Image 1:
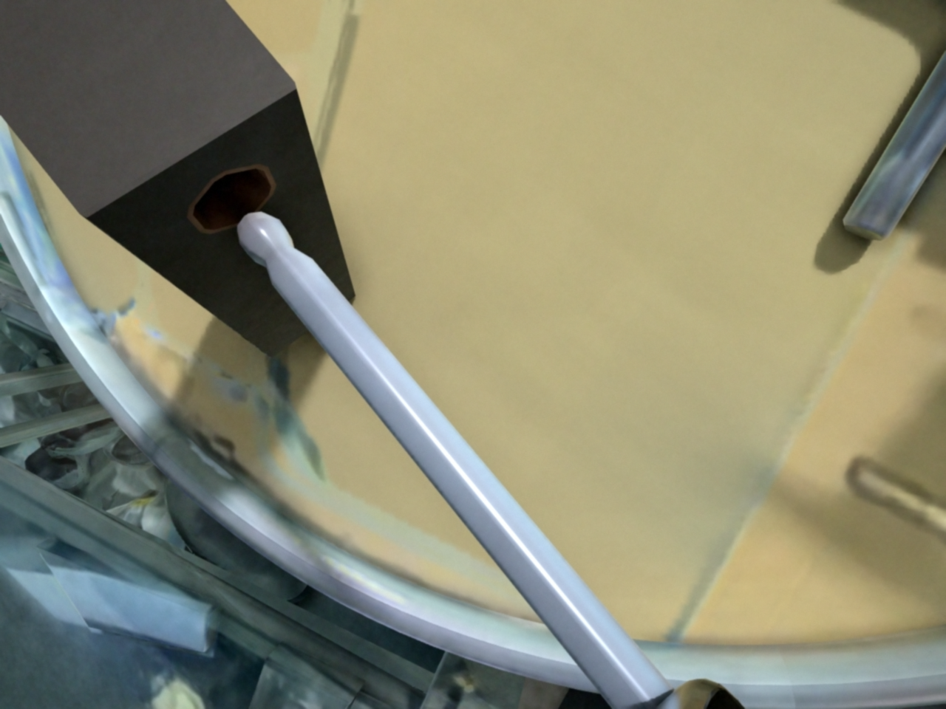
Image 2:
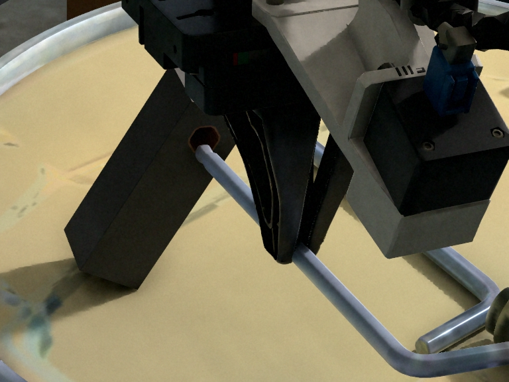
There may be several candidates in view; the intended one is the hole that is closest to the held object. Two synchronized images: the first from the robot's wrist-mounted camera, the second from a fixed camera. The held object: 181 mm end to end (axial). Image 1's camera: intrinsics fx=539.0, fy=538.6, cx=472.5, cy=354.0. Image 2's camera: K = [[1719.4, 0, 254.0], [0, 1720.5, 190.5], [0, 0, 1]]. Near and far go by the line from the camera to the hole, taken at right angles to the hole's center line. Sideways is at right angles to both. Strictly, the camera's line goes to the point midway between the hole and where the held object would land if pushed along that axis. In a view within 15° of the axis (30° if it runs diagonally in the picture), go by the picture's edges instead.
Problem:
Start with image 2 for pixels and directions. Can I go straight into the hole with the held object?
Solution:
No. Tilt the held object's back end 9° left and 7° to the far side, pivoting on its leading end. Move the held object 3.0 mm right and 2.2 mm to the near side. Then push it straight in.

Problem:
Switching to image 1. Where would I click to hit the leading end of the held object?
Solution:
(253, 224)

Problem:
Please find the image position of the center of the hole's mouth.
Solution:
(234, 200)

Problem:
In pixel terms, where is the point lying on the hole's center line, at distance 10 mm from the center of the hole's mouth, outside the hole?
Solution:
(279, 255)

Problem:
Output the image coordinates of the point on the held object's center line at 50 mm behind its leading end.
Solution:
(479, 498)

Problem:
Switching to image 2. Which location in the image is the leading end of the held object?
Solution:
(201, 150)

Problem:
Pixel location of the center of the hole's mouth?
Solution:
(204, 139)

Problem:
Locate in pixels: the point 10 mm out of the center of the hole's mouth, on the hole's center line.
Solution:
(211, 153)

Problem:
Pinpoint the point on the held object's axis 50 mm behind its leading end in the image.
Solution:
(251, 202)

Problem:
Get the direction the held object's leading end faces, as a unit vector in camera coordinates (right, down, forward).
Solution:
[-0.39, -0.40, 0.83]

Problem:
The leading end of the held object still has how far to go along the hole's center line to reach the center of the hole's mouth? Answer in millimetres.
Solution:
2.5 mm

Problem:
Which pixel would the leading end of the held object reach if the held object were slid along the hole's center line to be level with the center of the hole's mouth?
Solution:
(199, 147)

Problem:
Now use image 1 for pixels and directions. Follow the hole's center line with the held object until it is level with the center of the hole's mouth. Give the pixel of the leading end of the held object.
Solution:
(242, 211)
